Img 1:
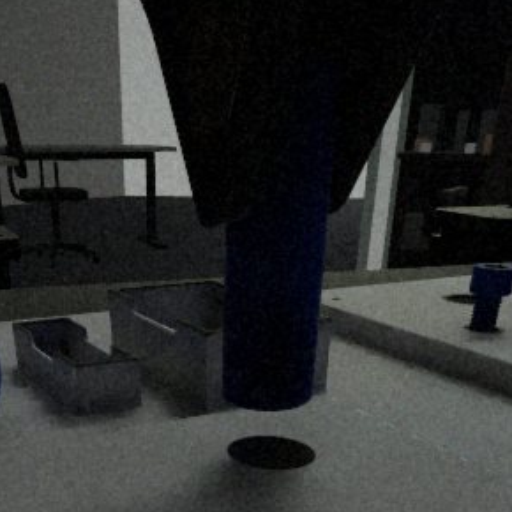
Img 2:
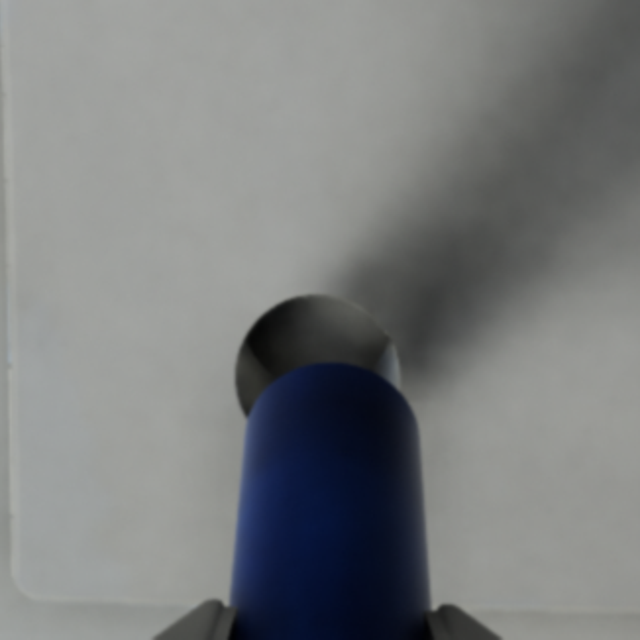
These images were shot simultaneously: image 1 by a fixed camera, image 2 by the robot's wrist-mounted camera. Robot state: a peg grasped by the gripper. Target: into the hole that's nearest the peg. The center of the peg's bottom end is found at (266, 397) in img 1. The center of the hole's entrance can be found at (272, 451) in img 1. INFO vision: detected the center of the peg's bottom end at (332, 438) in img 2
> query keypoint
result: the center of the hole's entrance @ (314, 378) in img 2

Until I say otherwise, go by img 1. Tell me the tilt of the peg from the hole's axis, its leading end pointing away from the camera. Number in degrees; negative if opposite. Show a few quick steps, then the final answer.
If it were straight, the peg would be seen about 73° from end-on
It's seen about 72° from end-on
Its rear end leans 73 - 72 = 1° towards the camera, so its leading end points away from the camera
Answer: 1

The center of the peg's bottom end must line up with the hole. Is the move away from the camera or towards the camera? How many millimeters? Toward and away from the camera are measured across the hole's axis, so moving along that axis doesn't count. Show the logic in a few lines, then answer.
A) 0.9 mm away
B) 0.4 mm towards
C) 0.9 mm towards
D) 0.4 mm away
Img 1: leading end at (266, 397), hole at (272, 451)
Img 2: leading end at (332, 438), hole at (314, 378)
Let g be the gap along the axis, d the offset away from img 1's camera, and s the offset to the right in img 1
s ≈ -1.6 mm
In img 1 it looks 9.2 mm out along the axis: 0.93 g + 0.36 d = 9.2
In img 2 it looks 5.1 mm out along the axis: 0.49 g + 0.74 d - 0.46 s = 5.1
Solving: g = 10.2 mm, d = -0.9 mm
Answer: A
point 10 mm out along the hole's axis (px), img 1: (275, 397)
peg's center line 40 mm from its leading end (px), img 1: (281, 133)
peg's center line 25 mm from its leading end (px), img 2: (330, 610)
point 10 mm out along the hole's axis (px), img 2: (312, 434)
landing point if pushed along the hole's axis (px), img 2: (333, 380)
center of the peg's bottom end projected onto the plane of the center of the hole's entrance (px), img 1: (263, 452)
